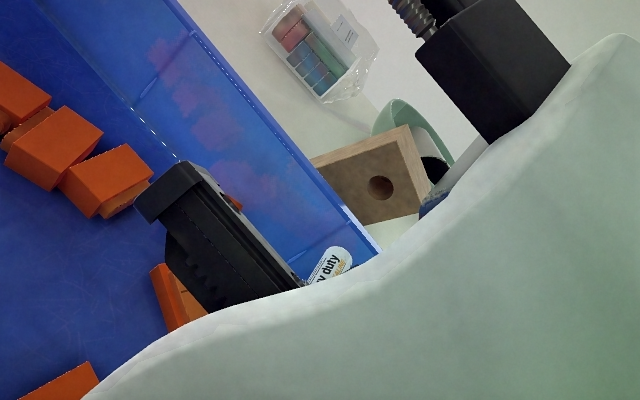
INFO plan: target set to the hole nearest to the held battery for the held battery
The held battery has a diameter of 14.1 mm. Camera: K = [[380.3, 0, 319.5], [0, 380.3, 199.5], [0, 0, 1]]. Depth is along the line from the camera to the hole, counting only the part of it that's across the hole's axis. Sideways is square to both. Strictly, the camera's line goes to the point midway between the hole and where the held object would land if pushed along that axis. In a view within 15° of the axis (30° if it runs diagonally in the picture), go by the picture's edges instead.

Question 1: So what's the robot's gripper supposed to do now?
Swing the held battery's tail end 3 degrees closer to the camera, pivoting on its leading end. Shift the held battery 8.3 mm closer to the camera. Then guide it straight in.
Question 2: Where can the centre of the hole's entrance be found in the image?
(380, 188)
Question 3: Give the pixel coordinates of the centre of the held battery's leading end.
(338, 257)
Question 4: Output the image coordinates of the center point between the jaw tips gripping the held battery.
(302, 318)
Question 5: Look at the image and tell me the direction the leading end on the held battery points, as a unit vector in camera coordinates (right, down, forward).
[0.37, -0.47, 0.80]
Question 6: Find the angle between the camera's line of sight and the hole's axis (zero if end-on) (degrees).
26
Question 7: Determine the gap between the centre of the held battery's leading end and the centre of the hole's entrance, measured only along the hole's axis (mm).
70.2
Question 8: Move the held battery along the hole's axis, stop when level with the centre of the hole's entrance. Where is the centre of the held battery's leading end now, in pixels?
(373, 198)
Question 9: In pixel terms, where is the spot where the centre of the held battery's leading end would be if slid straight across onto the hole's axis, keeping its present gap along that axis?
(346, 245)
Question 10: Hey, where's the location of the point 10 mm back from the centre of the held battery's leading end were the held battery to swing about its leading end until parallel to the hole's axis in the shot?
(332, 269)
